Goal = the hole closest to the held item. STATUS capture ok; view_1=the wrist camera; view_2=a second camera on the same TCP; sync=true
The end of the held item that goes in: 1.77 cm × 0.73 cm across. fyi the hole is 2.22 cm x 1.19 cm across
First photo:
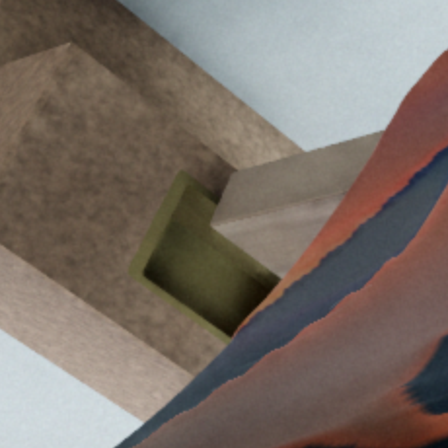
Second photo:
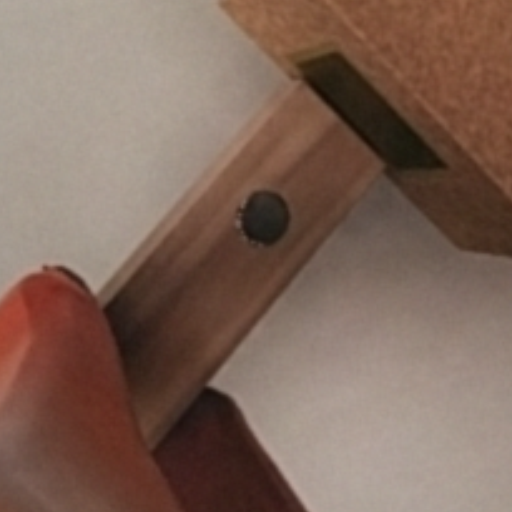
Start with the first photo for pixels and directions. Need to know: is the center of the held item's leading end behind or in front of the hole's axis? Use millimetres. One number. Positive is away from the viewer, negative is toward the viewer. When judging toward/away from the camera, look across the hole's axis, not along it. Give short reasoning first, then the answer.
The first photo: leading end at [275, 240], hole at [237, 281]
The second photo: leading end at [334, 121], hole at [370, 114]
Let g be the gap along the axis, d the offset away from the first photo's camera, and s the offset downward in the first photo
s ≈ -4.2 mm
In the first photo it looks 4.7 mm out along the axis: 0.57 g + 0.82 d + 0.02 s = 4.7
In the second photo it looks 3.8 mm out along the axis: 0.91 g + 0.1 d - 0.39 s = 3.8
Solving: g = 1.9 mm, d = 4.5 mm
Answer: 4.5
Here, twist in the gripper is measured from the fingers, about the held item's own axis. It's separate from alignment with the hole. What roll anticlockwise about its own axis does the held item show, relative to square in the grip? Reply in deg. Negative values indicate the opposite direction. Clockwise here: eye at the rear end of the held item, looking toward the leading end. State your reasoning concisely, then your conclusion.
Across its leading end, its midline runs from [264, 268] to [286, 214]
Square in the fingers, that would run from [261, 266] to [289, 216]
So it's rolled about 6° anticlockwise
Answer: 6
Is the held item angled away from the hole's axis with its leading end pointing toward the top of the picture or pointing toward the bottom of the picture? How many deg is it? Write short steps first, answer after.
Leading end at [275, 240]
10 mm back along its center line: [332, 228]
If it were straight, that would be at [329, 234]
The difference has a component of 6.4 px toward the top of the picture
At about 9.21 px/mm, that's 6.4 / 9.21 = 0.7 mm
Its rear end leans asin(0.7 / 10) = 4° that way, so its leading end points toward the bottom of the picture
Answer: 4 deg down
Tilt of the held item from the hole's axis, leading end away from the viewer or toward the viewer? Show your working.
Leading end at [275, 240]
10 mm back along its center line: [332, 228]
If it were straight, that would be at [329, 234]
The difference has a component of 3.9 px away from the viewer
At about 7.27 px/mm, that's 3.9 / 7.27 = 0.5 mm
Its rear end leans asin(0.5 / 10) = 3° that way, so its leading end points toward the viewer
Answer: toward
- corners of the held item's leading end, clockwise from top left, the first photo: [231, 171], [339, 255], [318, 308], [207, 225]
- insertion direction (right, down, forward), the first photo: [-0.59, 0.10, 0.80]
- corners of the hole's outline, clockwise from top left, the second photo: [294, 63], [337, 50], [450, 169], [398, 169]
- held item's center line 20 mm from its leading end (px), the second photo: [244, 229]
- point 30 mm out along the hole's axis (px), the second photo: [234, 290]
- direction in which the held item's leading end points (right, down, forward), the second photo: [0.65, -0.74, 0.17]
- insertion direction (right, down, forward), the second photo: [0.62, -0.74, 0.25]
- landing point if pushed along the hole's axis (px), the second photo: [342, 112]
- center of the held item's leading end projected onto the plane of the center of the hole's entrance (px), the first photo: [266, 241]
